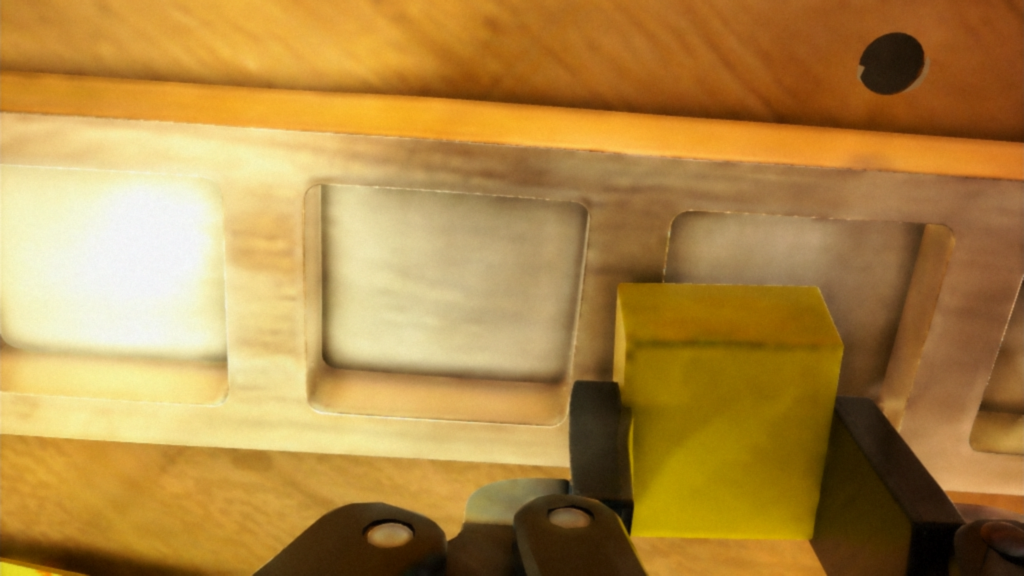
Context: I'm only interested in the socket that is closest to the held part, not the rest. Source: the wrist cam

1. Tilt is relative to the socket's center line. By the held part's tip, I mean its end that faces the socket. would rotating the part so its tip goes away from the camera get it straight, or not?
no

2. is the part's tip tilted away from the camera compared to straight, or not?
yes

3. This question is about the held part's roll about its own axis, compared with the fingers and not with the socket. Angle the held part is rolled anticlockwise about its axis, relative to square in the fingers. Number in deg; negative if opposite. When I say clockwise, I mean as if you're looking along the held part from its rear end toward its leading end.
+3

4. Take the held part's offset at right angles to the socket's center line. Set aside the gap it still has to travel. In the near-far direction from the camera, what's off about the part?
It's too far from the camera.

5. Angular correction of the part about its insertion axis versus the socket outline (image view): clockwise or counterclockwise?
clockwise

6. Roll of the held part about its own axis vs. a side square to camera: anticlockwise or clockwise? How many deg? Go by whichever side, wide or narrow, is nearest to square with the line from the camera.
17 degrees clockwise

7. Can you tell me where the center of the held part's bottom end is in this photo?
[708, 380]

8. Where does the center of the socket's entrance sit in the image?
[790, 334]

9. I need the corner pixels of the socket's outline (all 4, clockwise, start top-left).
[673, 206], [957, 224], [894, 448], [639, 433]

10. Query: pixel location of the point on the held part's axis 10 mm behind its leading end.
[718, 419]

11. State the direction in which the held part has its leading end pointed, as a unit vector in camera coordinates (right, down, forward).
[0.01, -0.47, 0.88]

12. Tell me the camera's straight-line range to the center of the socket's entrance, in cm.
17.6 cm

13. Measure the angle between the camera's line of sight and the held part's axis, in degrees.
33

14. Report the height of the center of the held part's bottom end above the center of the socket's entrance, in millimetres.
2.8
